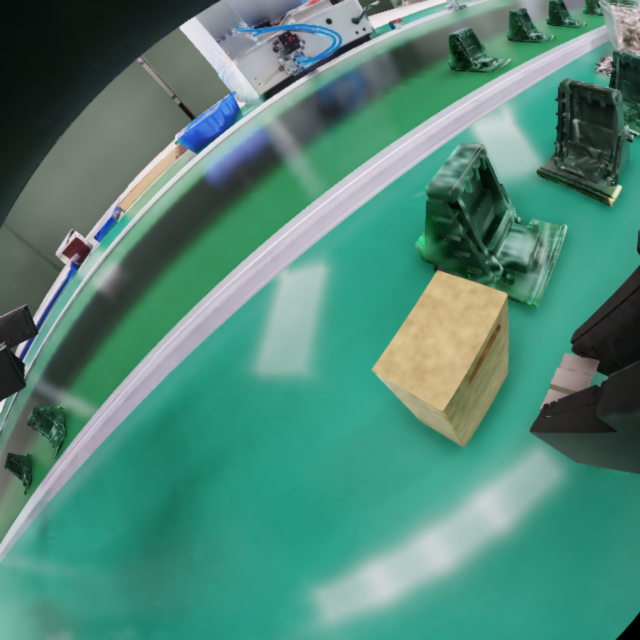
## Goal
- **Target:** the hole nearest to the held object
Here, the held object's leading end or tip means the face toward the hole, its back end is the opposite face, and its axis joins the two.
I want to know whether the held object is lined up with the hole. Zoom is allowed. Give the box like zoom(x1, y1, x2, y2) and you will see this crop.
zoom(430, 280, 590, 440)
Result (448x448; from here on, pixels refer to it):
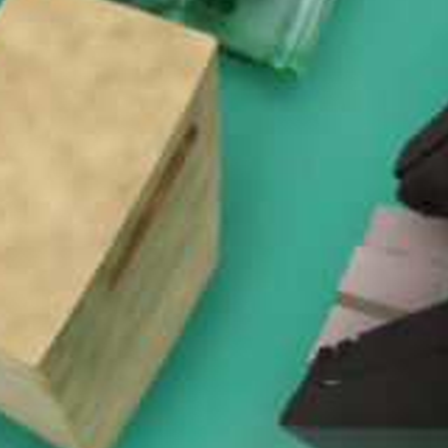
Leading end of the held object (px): [346, 283]
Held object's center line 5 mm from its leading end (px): [393, 296]
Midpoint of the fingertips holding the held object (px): [416, 321]
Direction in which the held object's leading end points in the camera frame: [-0.39, -0.12, 0.91]
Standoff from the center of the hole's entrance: 20.9 mm
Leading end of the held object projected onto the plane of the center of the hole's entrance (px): [154, 194]
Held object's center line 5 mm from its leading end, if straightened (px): [392, 305]

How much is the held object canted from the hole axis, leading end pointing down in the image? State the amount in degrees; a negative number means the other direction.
8

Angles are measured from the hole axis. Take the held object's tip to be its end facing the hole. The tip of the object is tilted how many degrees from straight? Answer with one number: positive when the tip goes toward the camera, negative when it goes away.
-22°
